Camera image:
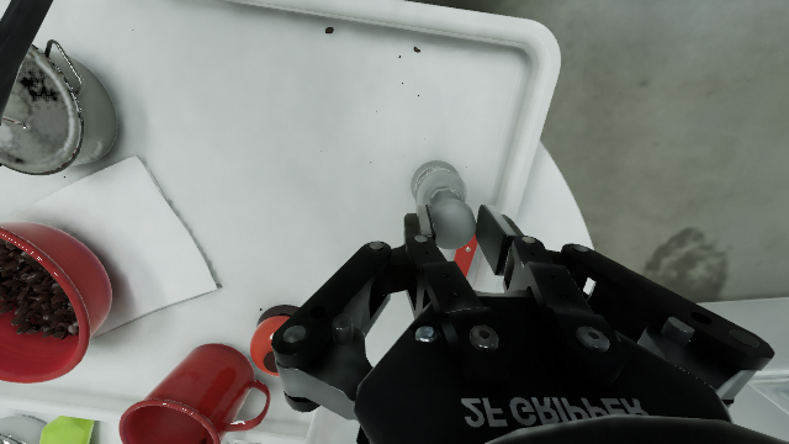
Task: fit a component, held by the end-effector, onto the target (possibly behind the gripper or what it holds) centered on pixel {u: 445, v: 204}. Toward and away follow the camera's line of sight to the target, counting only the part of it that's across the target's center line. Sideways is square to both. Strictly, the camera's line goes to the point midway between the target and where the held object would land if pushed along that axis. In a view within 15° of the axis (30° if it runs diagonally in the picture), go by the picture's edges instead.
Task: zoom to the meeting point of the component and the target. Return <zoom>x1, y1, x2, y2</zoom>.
<zoom>380, 150, 510, 280</zoom>
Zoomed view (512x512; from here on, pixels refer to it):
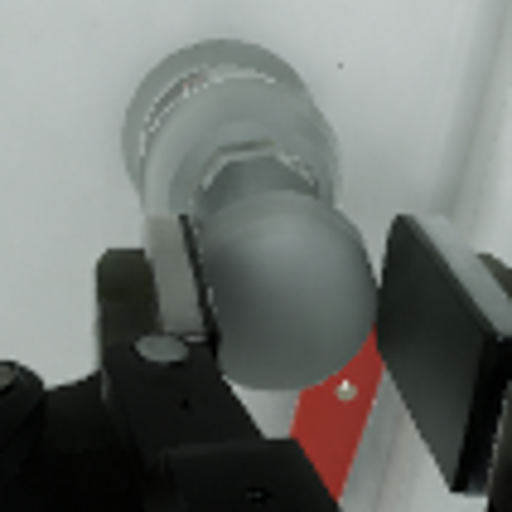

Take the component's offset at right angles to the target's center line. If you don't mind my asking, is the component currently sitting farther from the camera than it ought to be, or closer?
farther

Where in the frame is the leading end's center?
(272, 286)

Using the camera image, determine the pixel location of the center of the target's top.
(256, 213)

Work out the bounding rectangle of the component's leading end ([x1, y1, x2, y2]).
[173, 191, 370, 375]

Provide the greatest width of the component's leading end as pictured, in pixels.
201

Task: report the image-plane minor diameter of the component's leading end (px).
180

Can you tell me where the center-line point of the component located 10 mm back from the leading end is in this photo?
(285, 314)

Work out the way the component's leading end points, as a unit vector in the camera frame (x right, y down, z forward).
[-0.02, -0.39, 0.92]

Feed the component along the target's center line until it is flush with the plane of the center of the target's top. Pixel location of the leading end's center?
(248, 231)
